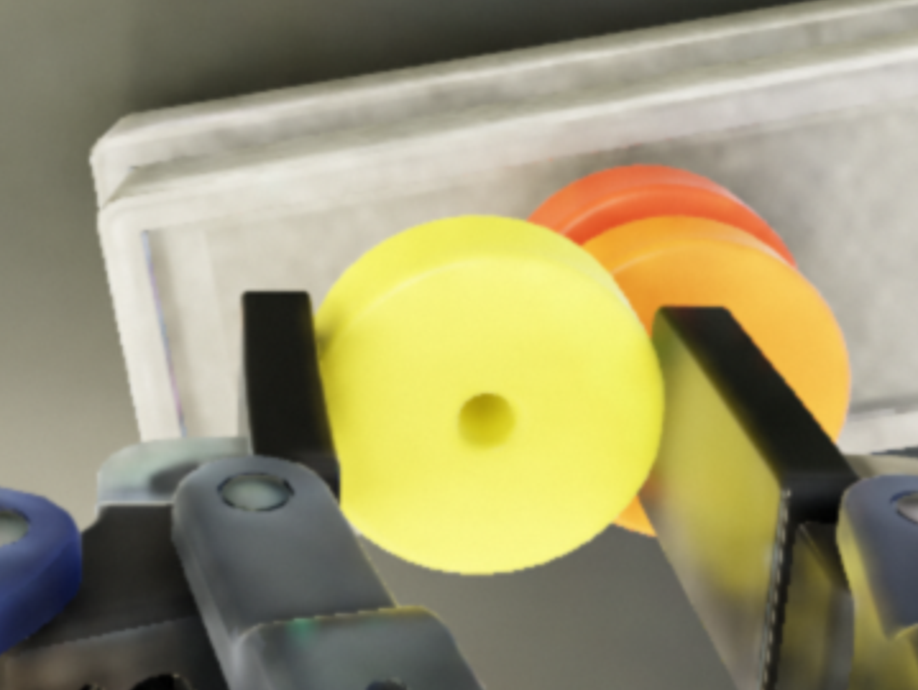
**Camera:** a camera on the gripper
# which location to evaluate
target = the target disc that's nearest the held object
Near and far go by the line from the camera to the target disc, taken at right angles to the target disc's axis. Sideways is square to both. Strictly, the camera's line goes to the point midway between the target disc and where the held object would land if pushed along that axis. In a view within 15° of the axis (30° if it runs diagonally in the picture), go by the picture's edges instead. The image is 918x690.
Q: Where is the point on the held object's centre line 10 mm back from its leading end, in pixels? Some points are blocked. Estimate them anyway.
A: (485, 415)

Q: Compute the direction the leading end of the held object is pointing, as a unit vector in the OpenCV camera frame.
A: [0.01, -0.31, 0.95]

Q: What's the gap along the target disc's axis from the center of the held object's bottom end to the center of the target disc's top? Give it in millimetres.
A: 9.6 mm

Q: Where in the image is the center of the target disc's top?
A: (692, 395)

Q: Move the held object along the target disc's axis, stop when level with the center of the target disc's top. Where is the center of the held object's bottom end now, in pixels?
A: (457, 337)

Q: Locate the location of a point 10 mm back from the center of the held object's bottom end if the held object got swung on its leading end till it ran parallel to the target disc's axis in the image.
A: (482, 405)

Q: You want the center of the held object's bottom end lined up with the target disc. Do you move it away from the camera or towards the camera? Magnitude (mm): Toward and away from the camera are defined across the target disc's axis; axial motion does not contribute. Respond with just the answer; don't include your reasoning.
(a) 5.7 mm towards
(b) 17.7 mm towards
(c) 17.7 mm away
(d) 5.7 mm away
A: c

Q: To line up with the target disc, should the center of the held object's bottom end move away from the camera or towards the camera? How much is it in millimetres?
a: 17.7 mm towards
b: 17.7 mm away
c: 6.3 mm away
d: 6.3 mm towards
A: b

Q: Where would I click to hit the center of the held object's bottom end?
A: (469, 369)

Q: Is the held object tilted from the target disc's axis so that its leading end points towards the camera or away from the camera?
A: towards

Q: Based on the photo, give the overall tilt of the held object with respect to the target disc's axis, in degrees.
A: 6
